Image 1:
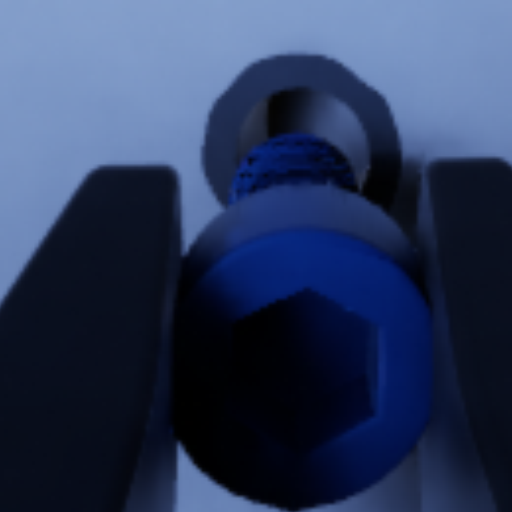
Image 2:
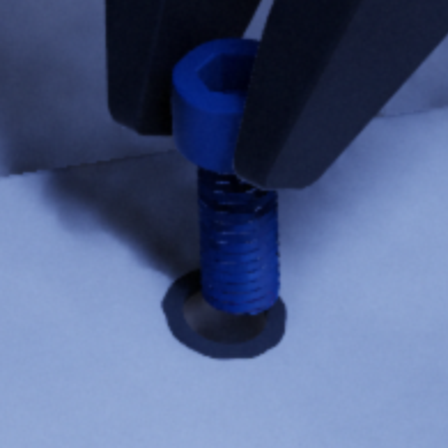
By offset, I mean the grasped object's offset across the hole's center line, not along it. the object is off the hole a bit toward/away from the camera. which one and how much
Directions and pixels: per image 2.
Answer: away, 1.7 mm

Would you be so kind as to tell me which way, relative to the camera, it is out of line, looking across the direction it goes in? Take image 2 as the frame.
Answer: Away from the camera

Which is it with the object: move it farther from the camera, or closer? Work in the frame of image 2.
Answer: Move it closer to the camera, 1.7 mm.

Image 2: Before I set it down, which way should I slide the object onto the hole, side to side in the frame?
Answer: Left

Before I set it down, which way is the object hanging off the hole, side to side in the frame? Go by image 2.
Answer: Right

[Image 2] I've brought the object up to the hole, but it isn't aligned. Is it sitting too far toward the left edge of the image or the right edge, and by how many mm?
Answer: The right edge, 1.2 mm

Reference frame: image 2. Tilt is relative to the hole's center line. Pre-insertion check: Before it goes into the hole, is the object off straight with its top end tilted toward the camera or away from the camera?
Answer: Its top end is tilted 5° away from the camera.

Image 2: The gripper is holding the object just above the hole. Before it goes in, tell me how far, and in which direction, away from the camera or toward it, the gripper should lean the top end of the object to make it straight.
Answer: 5 degrees, toward the camera

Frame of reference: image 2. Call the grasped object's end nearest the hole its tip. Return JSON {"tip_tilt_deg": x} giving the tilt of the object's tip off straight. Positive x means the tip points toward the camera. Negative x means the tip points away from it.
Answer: {"tip_tilt_deg": 5}

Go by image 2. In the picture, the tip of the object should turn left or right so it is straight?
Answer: left

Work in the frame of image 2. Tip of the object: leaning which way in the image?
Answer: Right

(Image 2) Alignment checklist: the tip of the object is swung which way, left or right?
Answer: right
